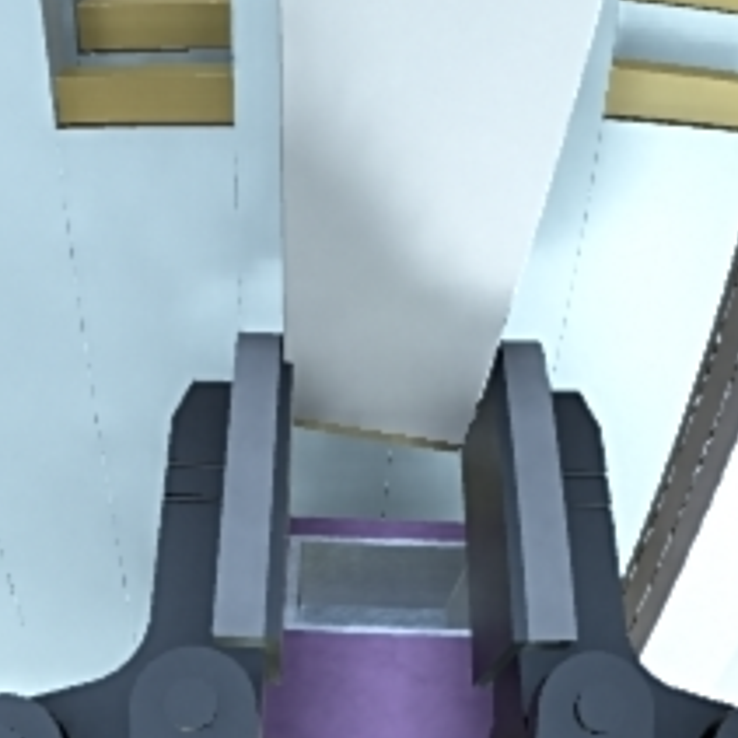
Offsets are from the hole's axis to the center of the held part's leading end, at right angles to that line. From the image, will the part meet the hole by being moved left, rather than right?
No

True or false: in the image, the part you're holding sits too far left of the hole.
True

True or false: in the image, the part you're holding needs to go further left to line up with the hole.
False

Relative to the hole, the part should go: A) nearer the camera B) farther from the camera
A

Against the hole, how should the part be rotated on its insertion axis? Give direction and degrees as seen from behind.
Anticlockwise 8°

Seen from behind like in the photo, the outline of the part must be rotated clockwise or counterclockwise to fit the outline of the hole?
counterclockwise

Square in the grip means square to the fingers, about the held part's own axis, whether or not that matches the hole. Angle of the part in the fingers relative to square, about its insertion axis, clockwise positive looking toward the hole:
+9°

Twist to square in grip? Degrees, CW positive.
-9°
